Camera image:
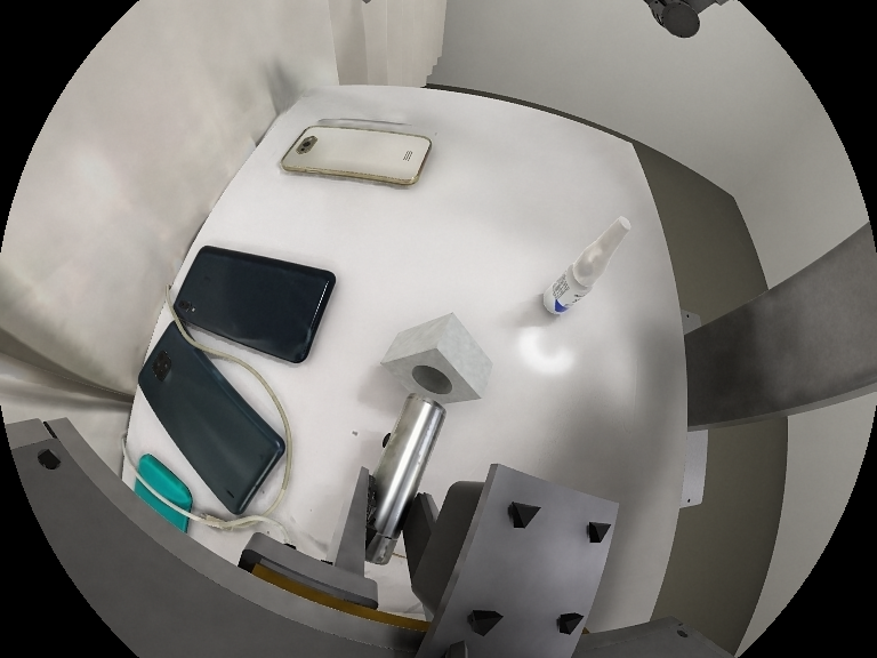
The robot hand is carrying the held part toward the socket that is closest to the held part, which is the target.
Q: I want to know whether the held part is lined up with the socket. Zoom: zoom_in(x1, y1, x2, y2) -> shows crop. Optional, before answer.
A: zoom_in(250, 320, 530, 600)
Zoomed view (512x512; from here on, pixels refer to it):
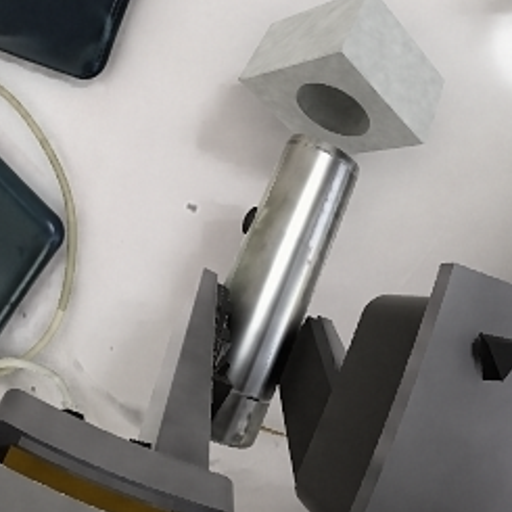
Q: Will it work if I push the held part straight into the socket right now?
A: Not yet. Swing the held part's rear end 9.1° nearer to the camera, pivoting on its leading end. Move the held part 3.0 mm to the left. Then guide it straight in.
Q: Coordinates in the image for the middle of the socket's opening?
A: [333, 111]
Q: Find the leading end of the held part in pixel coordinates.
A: [325, 155]
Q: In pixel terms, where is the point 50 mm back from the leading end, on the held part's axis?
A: [251, 322]
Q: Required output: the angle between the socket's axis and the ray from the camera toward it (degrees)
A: 57.7°
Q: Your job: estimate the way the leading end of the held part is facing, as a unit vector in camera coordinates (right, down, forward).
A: [0.36, -0.76, 0.54]
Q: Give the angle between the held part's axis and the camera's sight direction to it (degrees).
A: 71.3°
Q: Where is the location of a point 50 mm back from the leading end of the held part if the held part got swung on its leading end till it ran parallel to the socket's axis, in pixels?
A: [252, 320]
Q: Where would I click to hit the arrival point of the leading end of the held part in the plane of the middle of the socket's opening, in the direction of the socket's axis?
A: [342, 115]
